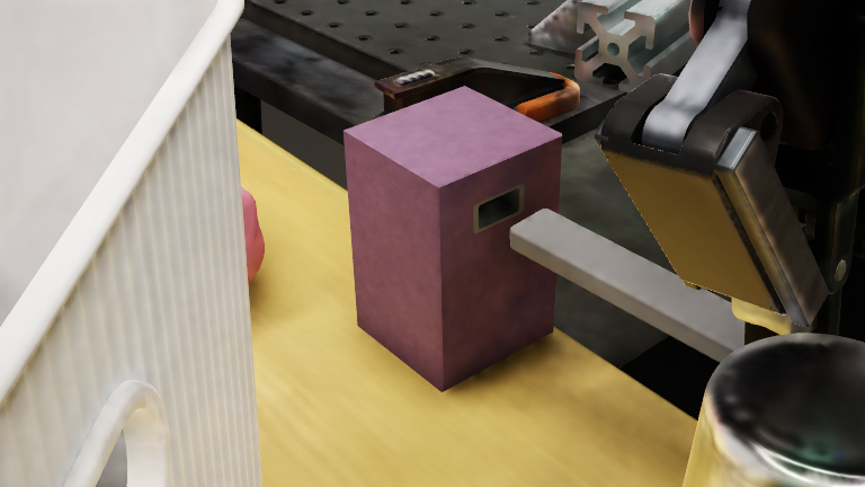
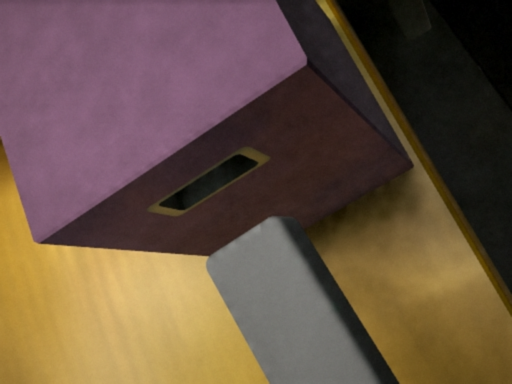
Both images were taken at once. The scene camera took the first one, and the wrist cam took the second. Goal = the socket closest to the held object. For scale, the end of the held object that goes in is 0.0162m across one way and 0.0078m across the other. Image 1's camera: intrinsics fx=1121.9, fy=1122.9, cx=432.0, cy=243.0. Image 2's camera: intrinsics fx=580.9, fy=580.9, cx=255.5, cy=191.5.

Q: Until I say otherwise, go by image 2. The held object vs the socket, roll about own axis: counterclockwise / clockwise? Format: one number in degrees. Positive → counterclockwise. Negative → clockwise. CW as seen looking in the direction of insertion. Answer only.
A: 5
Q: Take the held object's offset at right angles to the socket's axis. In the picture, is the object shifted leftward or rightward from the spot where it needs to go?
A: It's shifted rightward.
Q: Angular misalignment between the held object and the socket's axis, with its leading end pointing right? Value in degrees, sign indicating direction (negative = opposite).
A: -6
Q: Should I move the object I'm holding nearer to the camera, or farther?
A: I should move it nearer.
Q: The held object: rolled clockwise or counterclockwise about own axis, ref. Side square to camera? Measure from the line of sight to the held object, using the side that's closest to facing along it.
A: counterclockwise
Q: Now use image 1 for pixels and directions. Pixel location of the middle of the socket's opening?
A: x=499, y=208
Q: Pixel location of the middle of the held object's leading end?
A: x=524, y=226
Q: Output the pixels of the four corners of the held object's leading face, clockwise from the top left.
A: x=507, y=227, x=541, y=205, x=541, y=225, x=507, y=248
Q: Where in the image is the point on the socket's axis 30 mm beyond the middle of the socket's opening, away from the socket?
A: x=566, y=247
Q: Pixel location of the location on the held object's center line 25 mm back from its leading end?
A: x=587, y=260
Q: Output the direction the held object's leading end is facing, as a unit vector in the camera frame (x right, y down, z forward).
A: [-0.70, -0.41, 0.59]
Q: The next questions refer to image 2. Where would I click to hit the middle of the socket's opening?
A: x=209, y=183
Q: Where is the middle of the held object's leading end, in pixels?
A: x=245, y=235
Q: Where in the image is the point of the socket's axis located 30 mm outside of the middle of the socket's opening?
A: x=282, y=349
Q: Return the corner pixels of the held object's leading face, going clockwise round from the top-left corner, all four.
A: x=199, y=261, x=268, y=208, x=289, y=209, x=224, y=259
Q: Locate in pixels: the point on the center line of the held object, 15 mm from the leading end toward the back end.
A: x=290, y=313
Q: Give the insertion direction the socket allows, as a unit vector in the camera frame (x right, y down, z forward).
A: [-0.40, -0.86, 0.32]
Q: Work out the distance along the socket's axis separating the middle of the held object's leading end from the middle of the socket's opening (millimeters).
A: 10.4
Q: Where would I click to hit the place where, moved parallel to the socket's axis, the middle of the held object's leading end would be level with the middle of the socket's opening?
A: x=221, y=182
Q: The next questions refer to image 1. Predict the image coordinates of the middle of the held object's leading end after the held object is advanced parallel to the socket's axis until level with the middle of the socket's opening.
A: x=502, y=213
